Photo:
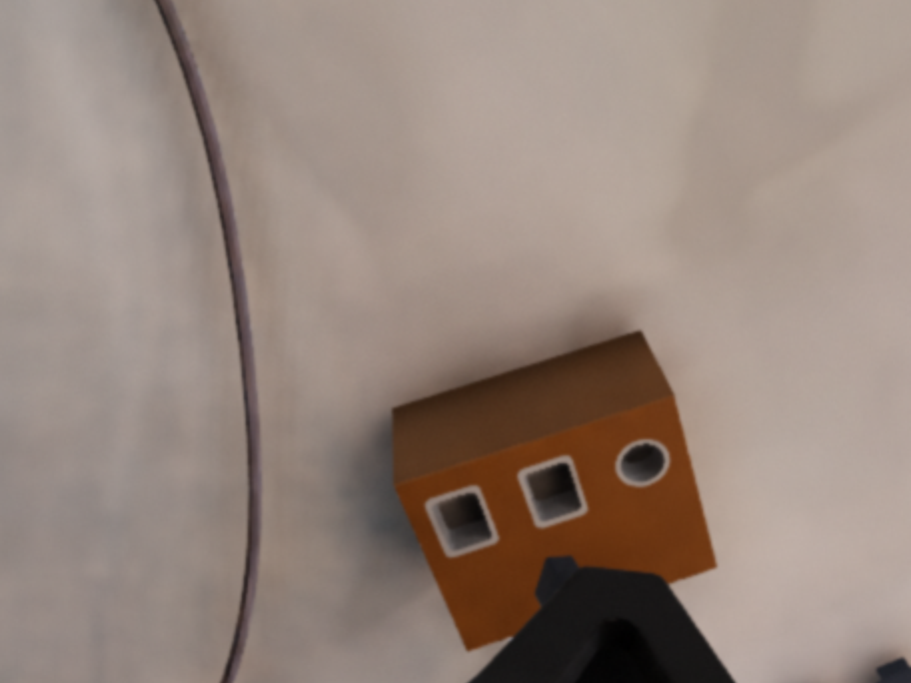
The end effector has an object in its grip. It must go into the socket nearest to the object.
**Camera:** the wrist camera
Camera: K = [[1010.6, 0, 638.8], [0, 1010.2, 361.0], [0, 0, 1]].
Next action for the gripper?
Tilt the object's rear end 13° left and 6° toward the camera, pivoting on its leading end. Turn it 31° counterclockwise, as seen from its rear end. Move the object 3.5 mm right and 2.9 mm toward the camera. Then slide it straight in.

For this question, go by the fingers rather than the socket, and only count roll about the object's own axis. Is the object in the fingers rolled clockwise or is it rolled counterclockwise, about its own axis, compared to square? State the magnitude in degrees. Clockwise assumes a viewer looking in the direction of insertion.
Clockwise, 12°

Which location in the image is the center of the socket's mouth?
(553,492)

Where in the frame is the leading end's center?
(553,576)

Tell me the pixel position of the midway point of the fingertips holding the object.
(615,612)

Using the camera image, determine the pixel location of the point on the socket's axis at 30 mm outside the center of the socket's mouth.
(579,595)

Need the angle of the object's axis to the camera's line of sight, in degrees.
48°

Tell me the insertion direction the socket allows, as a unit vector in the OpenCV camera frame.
[-0.22, -0.45, 0.86]

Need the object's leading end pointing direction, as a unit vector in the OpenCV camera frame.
[-0.45, -0.48, 0.76]

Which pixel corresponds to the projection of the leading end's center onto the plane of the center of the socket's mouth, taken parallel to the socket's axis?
(538,509)
